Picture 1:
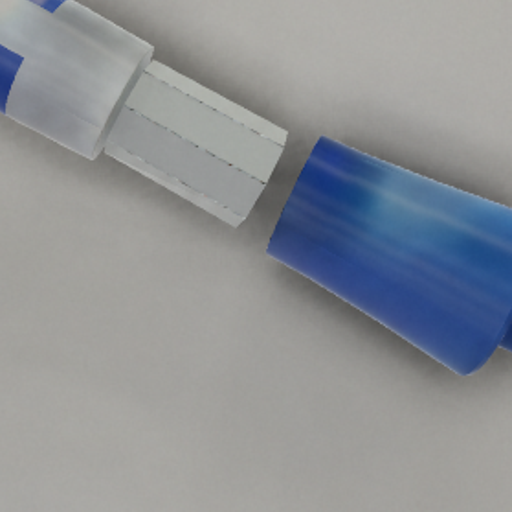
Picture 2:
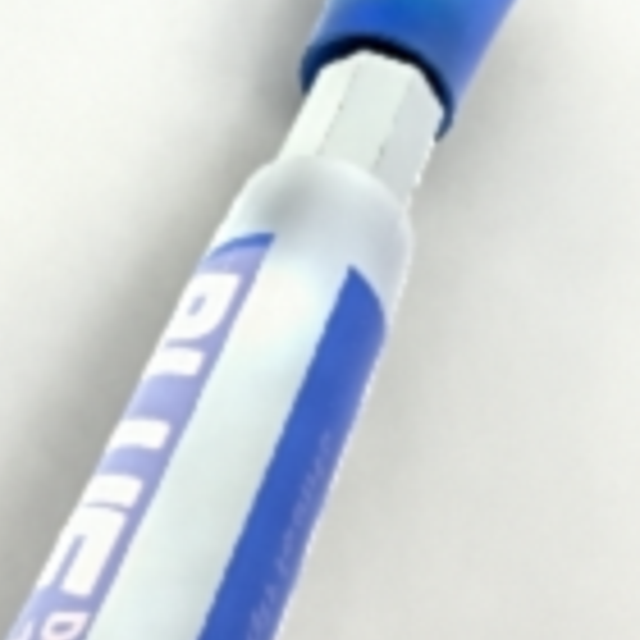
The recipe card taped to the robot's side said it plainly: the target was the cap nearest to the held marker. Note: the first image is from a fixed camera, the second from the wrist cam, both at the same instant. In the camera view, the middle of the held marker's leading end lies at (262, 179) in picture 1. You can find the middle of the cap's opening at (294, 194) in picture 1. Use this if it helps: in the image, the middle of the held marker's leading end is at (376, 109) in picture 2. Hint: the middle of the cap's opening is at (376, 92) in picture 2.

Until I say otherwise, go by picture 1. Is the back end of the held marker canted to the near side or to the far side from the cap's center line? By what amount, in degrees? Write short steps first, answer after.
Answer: Leading end at (262, 179)
30 mm back along its center line: (46, 60)
If it were straight, that would be at (52, 74)
The difference has a component of 16.0 px to the near side
At about 2.88 px/mm, that's 16.0 / 2.88 = 5.6 mm
Its back end leans asin(5.6 / 30) = 11° that way, so its leading end points to the far side
So: near side, 11°
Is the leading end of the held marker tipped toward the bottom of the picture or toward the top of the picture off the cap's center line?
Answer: down
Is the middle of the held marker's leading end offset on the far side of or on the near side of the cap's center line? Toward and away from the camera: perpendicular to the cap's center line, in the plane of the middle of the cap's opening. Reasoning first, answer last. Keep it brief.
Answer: Picture 1: leading end at (262, 179), cap at (294, 194)
Picture 2: leading end at (376, 109), cap at (376, 92)
Let g be the gap along the axis, d the offset away from picture 1's camera, and s the offset downward in picture 1
s ≈ 0.2 mm
In picture 1 it looks 4.0 mm out along the axis: 1.0 g - 0.05 d = 4.0
In picture 2 it looks 1.5 mm out along the axis: 0.74 g + 0.65 d + 0.16 s = 1.5
Solving: g = 3.9 mm, d = -2.2 mm
So: near side
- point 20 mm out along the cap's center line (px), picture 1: (148, 120)
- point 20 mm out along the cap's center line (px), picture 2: (308, 241)
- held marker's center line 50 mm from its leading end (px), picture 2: (217, 473)
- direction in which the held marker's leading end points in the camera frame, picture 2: [0.29, -0.58, 0.76]
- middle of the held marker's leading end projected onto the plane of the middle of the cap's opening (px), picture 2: (389, 82)
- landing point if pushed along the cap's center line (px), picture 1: (292, 195)
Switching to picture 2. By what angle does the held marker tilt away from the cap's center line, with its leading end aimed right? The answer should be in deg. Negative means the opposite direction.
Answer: 0
